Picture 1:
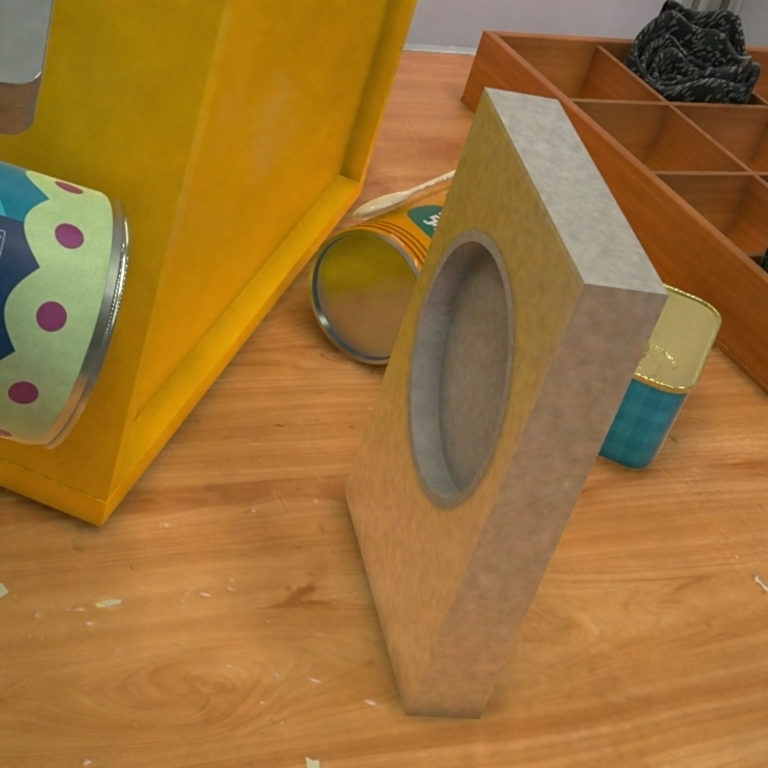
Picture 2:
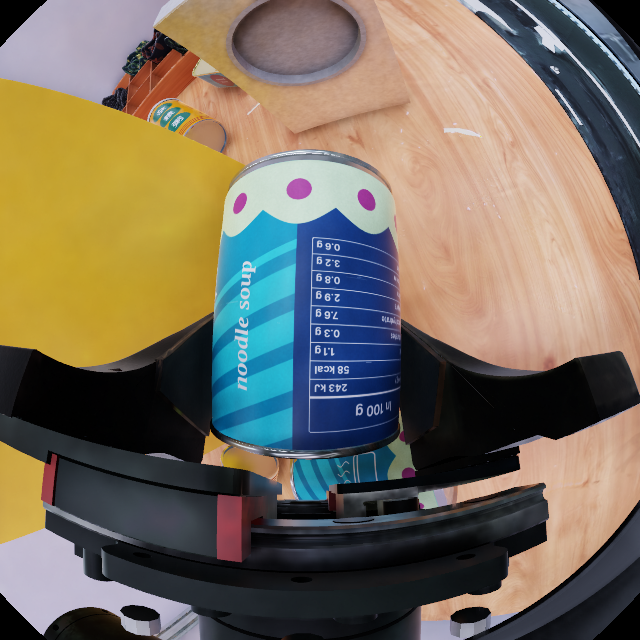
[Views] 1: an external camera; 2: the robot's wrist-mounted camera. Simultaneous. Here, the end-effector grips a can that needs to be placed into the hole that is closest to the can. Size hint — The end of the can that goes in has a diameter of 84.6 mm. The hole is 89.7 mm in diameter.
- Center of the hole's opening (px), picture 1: (456, 368)
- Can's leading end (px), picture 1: (84, 323)
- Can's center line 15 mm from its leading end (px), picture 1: (39, 311)
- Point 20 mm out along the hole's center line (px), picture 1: (403, 362)
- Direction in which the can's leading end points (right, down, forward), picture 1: [0.88, 0.26, 0.39]
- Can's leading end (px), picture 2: (310, 199)
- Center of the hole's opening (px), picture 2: (296, 43)
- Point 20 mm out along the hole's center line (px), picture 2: (297, 59)
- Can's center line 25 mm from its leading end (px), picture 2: (308, 244)
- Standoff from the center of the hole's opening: 131 mm
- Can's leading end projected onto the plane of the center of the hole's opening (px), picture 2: (296, 43)
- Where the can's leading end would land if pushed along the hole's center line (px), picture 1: (457, 367)
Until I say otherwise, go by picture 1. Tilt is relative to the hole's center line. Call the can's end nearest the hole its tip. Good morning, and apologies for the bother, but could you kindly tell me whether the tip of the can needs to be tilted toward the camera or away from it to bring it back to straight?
Toward
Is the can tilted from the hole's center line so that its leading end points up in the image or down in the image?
Down
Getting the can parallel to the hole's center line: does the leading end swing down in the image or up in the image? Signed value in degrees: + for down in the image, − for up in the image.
-9
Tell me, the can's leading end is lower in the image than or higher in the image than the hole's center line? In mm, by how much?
0 mm
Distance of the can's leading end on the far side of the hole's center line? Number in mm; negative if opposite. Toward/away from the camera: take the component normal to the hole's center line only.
-1
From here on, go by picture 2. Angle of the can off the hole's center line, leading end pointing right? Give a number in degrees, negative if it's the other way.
6
